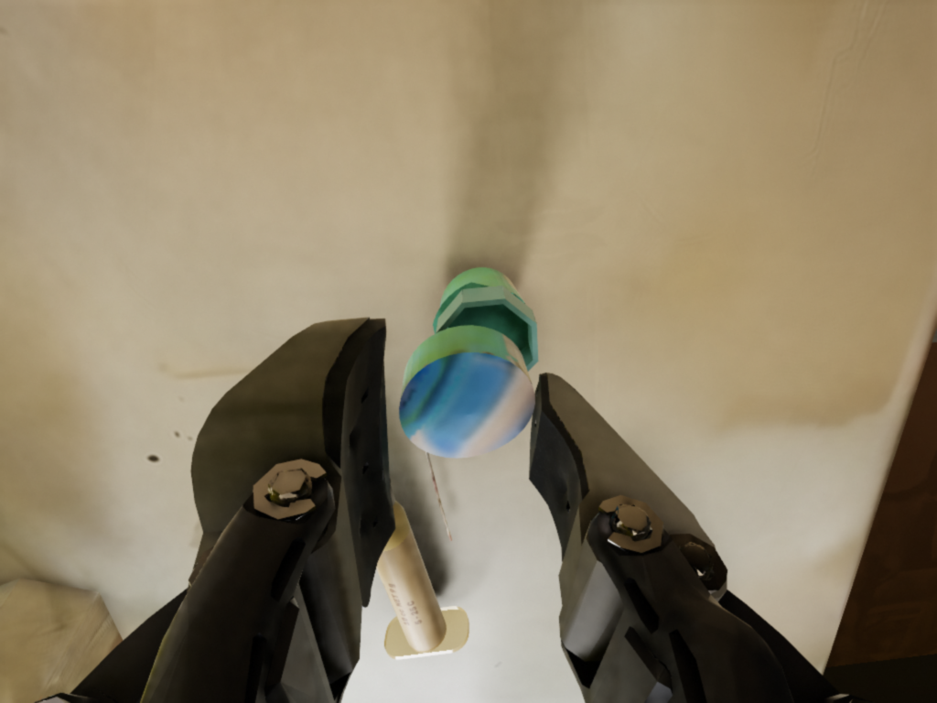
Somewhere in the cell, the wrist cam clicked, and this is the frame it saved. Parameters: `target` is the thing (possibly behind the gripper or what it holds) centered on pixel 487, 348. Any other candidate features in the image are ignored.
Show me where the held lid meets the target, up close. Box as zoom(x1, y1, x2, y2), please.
zoom(310, 230, 600, 520)
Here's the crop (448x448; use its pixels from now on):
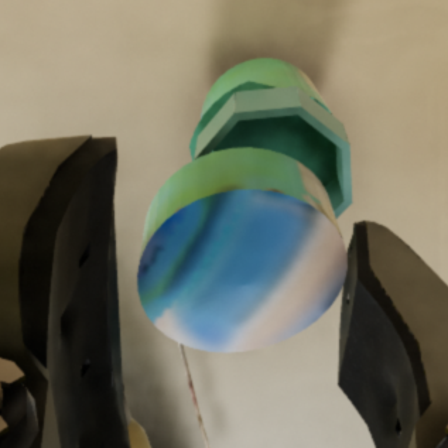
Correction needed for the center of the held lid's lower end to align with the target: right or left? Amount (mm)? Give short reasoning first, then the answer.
Leading end at [237, 230], target at [274, 182]
Gap along the axis ≈ 6.1 mm
Pushed straight on, it lands at [237, 213]
Its miss has a component of 37.4 px left
Scale that way ≈ 5.82 px/mm
Offset = 37.4 / 5.82 = 6.4 mm
Answer: Right, 6.4 mm
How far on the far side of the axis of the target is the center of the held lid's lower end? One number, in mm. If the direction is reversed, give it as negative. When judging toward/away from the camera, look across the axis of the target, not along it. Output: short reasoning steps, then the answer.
Leading end at [237, 230], target at [274, 182]
Gap along the axis ≈ 6.1 mm
Pushed straight on, it lands at [237, 213]
Its miss has a component of 29.2 px away from the camera
Scale that way ≈ 5.15 px/mm
Offset = 29.2 / 5.15 = 5.7 mm
Answer: 5.7
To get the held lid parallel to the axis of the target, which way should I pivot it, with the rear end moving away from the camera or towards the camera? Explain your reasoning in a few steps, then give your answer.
Leading end at [237, 230]
10 mm back along its center line: [237, 267]
If it were straight, that would be at [236, 263]
The difference has a component of 3.9 px away from the camera
At about 5.47 px/mm, that's 3.9 / 5.47 = 0.7 mm
Its rear end leans asin(0.7 / 10) = 4° that way, so its leading end points towards the camera
Answer: Towards
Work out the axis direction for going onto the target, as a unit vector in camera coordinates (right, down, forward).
[0.00, -0.45, 0.89]
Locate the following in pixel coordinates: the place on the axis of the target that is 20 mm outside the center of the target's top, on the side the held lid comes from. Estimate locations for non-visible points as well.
[279, 244]
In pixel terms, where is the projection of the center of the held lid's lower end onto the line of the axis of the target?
[275, 199]
